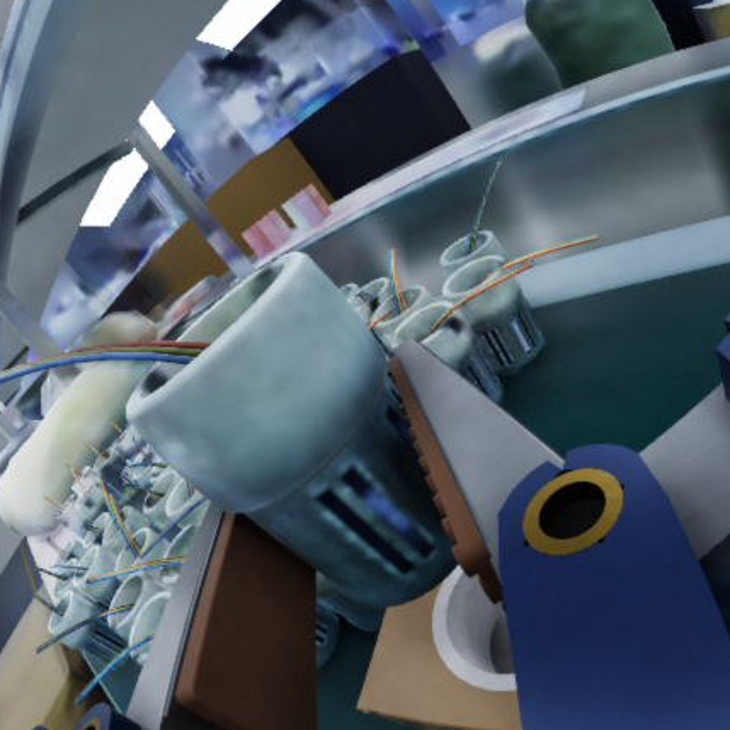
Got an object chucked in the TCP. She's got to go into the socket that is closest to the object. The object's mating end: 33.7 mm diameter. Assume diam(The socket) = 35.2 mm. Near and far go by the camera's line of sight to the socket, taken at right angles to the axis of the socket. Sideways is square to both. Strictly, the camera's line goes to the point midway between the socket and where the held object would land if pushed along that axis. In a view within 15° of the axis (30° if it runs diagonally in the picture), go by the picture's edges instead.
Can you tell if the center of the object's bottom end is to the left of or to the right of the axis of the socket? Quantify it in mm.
left, 4.9 mm
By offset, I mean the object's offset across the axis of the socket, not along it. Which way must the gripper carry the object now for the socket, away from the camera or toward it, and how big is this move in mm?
Toward the camera, 9.0 mm.
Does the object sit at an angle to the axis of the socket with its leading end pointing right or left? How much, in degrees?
0°
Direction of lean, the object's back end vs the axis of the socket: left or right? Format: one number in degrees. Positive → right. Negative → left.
0
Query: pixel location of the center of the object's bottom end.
[402, 530]
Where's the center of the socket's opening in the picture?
[512, 602]
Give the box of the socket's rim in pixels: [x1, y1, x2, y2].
[446, 538, 586, 674]
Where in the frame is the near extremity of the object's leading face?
[449, 578]
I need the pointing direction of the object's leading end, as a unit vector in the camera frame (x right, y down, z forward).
[0.53, 0.70, 0.48]
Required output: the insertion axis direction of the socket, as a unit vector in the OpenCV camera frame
[0.53, 0.69, 0.49]
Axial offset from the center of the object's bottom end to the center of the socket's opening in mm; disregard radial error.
33.9 mm
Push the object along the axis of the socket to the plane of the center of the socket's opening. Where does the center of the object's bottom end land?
[476, 596]
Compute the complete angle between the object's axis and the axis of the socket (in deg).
0°
